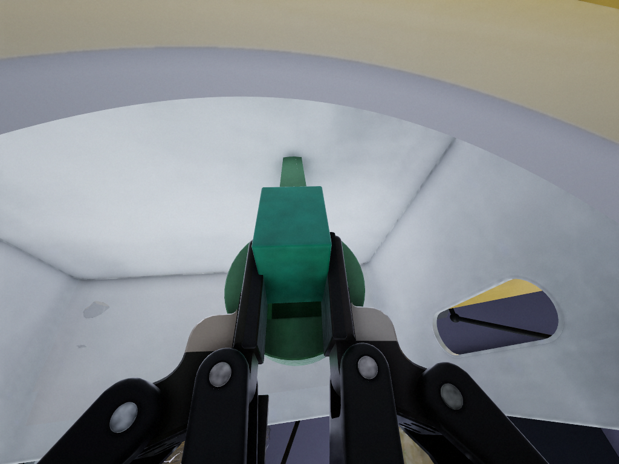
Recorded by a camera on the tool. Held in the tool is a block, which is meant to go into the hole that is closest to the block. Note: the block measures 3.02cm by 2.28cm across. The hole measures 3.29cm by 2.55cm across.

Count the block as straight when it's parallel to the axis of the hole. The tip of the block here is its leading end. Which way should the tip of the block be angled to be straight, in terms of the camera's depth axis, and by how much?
Away from the camera, 11.8°
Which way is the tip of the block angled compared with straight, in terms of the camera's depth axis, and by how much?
Toward the camera, 11.8°
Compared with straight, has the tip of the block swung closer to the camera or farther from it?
closer
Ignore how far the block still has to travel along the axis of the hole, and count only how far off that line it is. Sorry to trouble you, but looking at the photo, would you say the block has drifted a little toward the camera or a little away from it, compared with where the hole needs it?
away
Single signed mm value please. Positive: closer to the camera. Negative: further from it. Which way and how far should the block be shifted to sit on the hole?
0.8
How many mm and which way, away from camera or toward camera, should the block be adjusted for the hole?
0.8 mm toward the camera.
